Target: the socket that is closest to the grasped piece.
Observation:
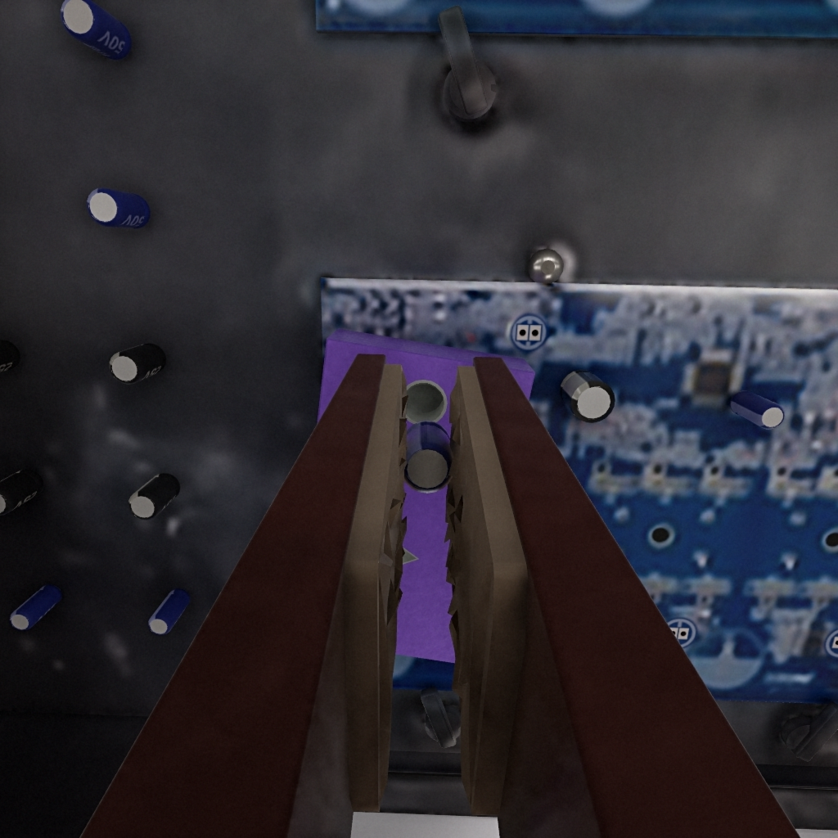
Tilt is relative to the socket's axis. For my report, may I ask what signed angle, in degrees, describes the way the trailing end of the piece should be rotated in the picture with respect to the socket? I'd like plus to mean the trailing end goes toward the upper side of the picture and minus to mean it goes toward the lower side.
-2.9°
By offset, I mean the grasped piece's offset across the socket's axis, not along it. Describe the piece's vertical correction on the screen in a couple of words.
Move it down
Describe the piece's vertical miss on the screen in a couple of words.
Too far up
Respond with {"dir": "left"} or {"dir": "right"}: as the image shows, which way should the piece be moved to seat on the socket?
{"dir": "left"}
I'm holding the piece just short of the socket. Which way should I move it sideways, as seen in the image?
Left.
